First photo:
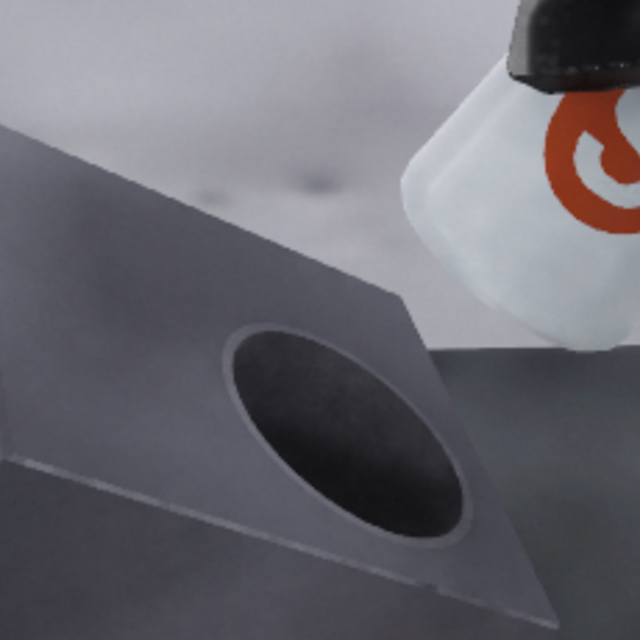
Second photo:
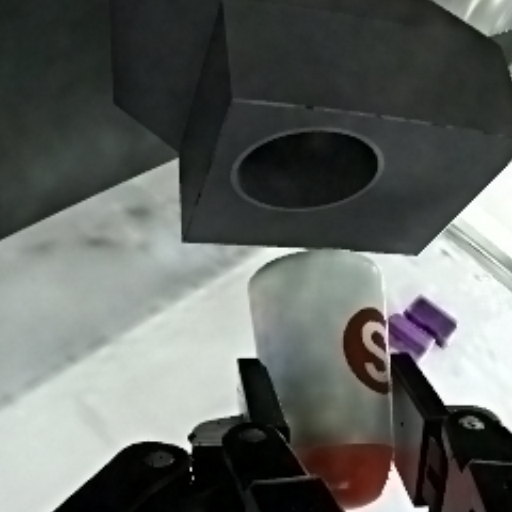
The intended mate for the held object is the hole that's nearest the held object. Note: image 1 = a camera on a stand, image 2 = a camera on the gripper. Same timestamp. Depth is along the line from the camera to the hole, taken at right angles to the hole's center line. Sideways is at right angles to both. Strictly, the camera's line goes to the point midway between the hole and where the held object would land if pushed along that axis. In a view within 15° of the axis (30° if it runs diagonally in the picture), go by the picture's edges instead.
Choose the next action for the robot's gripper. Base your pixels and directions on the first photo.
Shift the held object 2 mm nearer to the camera. Then slide it straight in.

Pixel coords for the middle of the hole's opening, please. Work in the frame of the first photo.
(350, 429)

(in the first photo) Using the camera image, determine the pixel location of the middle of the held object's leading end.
(500, 268)

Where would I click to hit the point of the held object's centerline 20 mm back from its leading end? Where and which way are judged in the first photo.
(610, 142)

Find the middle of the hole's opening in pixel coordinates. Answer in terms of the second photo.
(307, 172)

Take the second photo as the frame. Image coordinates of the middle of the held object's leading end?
(314, 274)

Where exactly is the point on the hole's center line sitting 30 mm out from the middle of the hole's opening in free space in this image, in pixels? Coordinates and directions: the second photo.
(321, 272)

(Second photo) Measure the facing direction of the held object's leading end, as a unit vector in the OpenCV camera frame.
[-0.04, -0.95, 0.32]

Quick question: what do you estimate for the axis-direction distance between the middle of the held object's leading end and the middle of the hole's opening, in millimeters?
30 mm

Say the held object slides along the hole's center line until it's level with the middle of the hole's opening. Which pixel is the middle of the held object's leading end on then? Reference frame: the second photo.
(301, 173)

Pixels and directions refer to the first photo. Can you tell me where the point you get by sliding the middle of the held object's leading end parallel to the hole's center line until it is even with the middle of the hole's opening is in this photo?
(357, 429)
